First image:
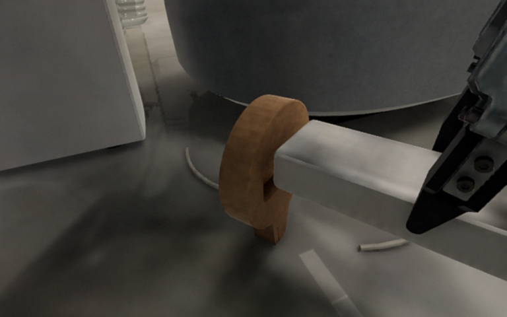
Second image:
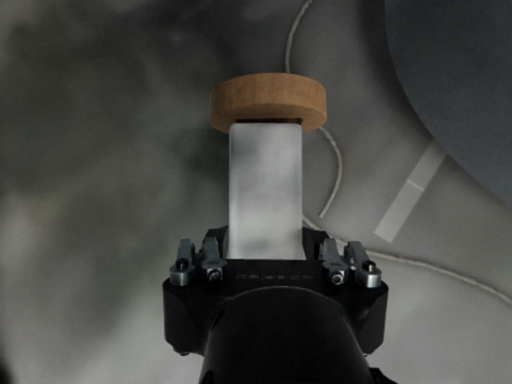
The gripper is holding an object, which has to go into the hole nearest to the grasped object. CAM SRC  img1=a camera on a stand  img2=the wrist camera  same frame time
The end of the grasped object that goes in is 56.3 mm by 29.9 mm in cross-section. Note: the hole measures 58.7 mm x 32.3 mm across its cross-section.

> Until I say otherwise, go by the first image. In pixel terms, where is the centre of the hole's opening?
x=283, y=166

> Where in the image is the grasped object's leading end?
x=291, y=150

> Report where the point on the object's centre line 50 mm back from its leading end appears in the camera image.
x=364, y=173

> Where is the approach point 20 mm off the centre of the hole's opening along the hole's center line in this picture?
x=308, y=174

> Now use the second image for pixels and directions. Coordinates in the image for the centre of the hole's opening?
x=267, y=124

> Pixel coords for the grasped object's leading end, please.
x=265, y=126

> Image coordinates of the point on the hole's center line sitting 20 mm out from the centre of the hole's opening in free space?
x=268, y=146

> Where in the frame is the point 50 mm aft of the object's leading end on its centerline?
x=265, y=188

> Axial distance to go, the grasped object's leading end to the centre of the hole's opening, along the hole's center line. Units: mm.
7.5 mm

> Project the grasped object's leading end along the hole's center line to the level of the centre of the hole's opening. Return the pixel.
x=265, y=117

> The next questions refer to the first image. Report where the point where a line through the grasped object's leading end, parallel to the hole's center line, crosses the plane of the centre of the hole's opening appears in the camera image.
x=282, y=147

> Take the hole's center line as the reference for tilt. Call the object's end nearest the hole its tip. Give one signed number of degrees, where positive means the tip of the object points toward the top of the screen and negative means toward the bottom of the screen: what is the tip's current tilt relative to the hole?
2

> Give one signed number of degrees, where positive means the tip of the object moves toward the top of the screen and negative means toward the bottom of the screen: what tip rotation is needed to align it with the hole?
-2

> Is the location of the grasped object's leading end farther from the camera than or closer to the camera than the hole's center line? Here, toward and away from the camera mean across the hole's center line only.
Closer

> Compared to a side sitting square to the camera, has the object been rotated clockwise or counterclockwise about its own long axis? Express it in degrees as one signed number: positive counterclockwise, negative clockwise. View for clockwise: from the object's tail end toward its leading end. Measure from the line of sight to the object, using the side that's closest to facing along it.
34

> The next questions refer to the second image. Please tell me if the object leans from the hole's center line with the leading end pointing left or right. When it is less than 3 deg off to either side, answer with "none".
none

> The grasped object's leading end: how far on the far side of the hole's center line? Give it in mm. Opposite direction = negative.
-18.1

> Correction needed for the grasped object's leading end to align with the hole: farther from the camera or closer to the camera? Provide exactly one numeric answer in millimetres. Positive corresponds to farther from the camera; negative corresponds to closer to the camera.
18.1
